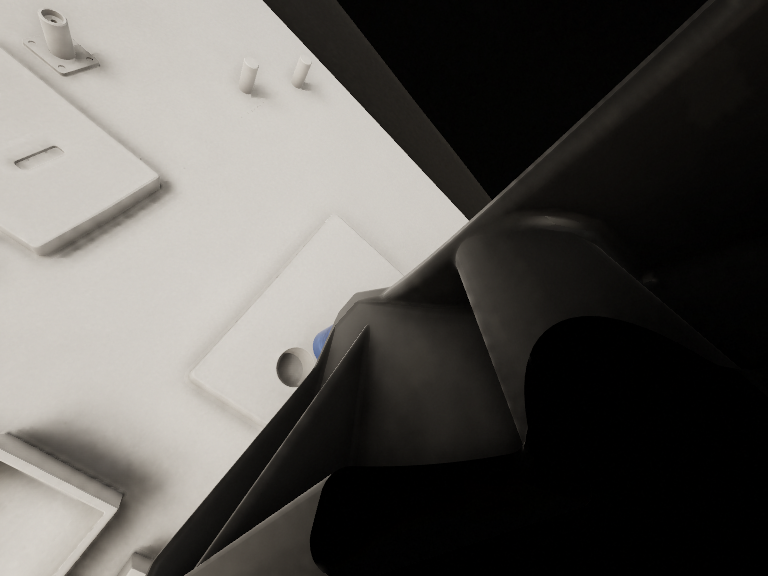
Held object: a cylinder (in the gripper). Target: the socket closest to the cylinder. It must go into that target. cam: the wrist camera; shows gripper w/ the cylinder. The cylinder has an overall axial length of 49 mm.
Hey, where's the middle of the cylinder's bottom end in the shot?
[329, 348]
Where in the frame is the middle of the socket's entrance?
[296, 366]
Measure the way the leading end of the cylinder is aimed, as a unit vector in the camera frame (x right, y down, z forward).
[-0.54, 0.33, 0.77]
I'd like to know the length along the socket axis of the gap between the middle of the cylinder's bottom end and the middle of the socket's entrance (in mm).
14
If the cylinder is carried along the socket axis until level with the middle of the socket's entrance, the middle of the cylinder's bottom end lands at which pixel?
[317, 353]
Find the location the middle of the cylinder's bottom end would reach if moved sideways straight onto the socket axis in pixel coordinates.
[307, 362]
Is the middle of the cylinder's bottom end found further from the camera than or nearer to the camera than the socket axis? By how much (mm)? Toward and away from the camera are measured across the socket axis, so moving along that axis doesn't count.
11 mm further
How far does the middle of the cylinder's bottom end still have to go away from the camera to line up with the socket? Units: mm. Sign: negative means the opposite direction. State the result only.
-11
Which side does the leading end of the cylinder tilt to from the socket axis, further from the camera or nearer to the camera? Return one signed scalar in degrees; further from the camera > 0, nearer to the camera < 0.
1
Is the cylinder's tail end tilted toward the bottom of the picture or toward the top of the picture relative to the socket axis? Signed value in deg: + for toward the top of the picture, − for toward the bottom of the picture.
1
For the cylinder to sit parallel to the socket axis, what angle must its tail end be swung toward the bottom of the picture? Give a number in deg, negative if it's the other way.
1
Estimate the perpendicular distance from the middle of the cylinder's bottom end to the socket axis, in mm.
11
